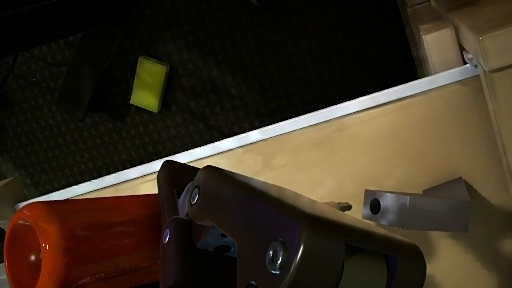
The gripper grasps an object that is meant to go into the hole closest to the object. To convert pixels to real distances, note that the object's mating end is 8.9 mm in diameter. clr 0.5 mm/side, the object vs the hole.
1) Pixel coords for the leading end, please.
(351, 206)
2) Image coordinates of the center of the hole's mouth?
(375, 206)
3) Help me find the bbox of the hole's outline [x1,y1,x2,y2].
[369, 197, 380, 215]
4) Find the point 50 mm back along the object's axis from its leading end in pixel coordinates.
(304, 213)
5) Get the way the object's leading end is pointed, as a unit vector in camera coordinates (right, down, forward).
[0.62, 0.03, 0.78]
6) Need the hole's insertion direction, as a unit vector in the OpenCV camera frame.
[0.90, 0.11, 0.42]
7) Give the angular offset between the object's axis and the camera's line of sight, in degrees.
28°
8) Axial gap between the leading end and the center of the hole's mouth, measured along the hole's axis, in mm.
11.4 mm
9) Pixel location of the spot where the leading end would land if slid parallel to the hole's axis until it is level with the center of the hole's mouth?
(366, 207)
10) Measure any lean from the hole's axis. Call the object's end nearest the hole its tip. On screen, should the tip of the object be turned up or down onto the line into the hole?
down
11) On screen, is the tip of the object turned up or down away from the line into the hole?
up
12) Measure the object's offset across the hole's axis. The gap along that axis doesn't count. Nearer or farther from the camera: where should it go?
nearer
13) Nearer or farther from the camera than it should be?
farther
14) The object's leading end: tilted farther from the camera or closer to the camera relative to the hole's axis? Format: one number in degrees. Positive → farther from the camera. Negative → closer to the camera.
26
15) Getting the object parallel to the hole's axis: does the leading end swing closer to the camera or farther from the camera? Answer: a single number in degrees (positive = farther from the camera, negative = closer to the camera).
-26
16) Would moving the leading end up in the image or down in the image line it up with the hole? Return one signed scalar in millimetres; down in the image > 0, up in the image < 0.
-0.8
